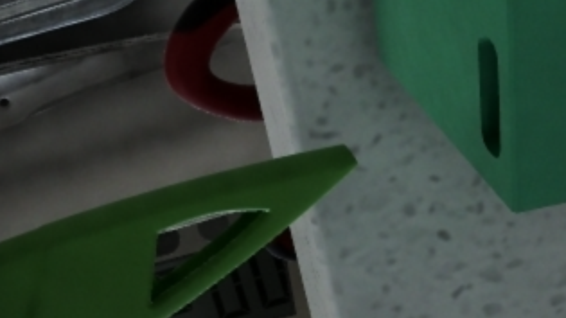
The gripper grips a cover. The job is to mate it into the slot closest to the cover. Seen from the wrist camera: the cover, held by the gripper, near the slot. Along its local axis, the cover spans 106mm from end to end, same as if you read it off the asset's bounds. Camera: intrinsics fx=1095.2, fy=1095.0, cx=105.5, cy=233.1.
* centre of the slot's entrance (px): (489, 97)
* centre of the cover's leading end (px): (351, 154)
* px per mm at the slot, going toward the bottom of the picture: 8.2
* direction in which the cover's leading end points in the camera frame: [0.89, -0.44, -0.09]
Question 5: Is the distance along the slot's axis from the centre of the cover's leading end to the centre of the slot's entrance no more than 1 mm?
no
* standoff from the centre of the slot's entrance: 1.83 cm
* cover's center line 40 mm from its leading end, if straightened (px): (30, 225)
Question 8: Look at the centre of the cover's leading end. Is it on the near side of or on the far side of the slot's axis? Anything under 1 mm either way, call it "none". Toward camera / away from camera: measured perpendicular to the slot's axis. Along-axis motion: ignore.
near side
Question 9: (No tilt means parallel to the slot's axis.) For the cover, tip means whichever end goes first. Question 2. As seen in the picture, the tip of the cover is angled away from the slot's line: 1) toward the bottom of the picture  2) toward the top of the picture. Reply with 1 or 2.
2
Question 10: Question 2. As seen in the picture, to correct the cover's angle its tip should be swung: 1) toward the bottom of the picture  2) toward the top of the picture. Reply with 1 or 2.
1
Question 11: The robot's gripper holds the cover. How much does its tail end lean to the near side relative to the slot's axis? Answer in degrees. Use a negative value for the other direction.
-2.9
